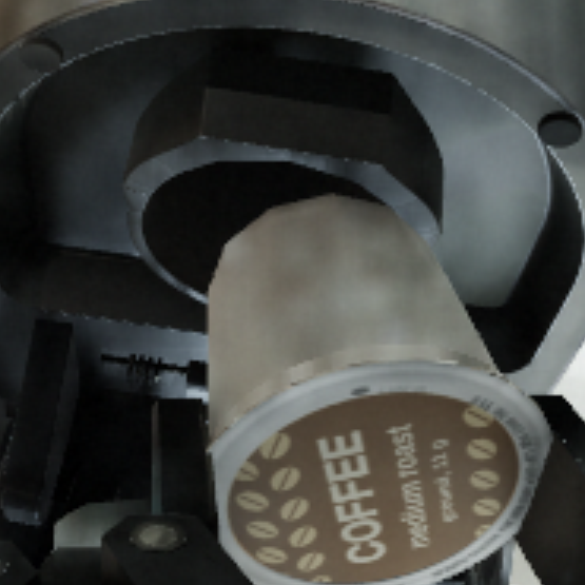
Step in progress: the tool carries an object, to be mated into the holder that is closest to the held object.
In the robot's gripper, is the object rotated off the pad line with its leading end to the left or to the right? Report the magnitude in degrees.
left, 3 degrees
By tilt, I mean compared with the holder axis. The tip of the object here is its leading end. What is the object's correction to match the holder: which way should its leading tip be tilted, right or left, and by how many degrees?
Right, 14 degrees
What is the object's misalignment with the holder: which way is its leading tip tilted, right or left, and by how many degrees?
Left, 14 degrees
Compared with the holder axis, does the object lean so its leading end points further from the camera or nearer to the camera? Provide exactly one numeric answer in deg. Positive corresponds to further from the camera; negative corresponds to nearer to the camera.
+16
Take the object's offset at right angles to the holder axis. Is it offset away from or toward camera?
Toward
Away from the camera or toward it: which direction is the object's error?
Toward the camera.
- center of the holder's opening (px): (276, 243)
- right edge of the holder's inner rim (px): (410, 259)
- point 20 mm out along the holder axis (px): (262, 345)
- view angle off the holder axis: 55 degrees
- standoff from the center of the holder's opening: 9.2 mm
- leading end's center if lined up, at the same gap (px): (270, 288)
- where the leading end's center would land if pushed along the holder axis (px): (326, 236)
